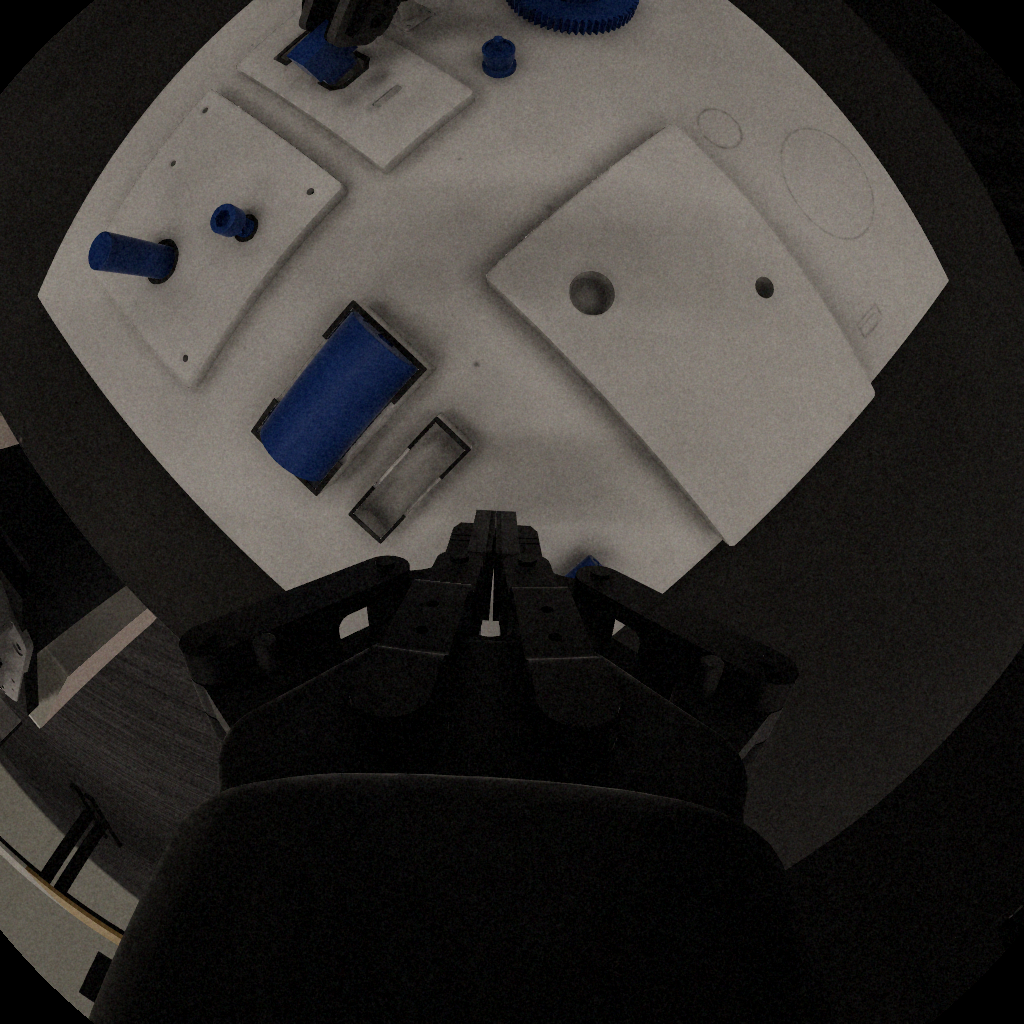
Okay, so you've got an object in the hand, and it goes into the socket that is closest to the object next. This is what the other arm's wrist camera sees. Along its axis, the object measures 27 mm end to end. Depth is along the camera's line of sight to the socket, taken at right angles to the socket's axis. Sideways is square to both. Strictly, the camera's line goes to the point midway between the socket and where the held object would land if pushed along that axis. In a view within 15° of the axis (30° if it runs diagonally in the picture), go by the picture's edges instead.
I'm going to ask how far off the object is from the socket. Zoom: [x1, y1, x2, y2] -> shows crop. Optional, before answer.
[270, 20, 370, 120]
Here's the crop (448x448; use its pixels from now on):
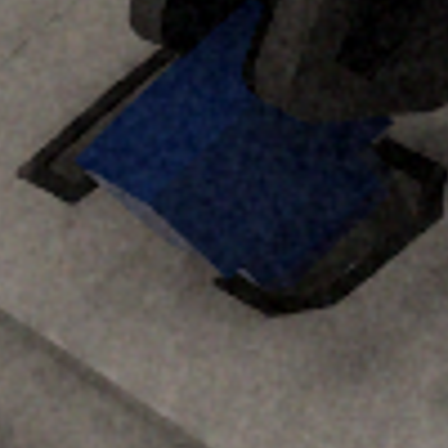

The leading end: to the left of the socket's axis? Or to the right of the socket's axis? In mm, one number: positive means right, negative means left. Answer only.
-1.5

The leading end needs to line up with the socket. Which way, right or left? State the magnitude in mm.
Right, 1.5 mm

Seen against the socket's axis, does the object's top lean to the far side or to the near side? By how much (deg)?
Near side, 1°

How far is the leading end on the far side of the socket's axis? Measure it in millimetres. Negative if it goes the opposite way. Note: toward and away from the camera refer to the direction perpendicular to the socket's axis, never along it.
-0.8

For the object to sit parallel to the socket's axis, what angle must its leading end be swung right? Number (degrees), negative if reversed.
-6

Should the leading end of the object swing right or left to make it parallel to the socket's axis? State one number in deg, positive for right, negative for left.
-6
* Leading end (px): (317, 224)
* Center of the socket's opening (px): (341, 233)
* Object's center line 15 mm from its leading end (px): (252, 155)
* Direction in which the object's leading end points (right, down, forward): [0.08, -0.38, 0.92]
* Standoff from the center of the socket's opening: 4.0 mm
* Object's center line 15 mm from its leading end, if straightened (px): (267, 143)
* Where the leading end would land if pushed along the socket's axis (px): (330, 244)
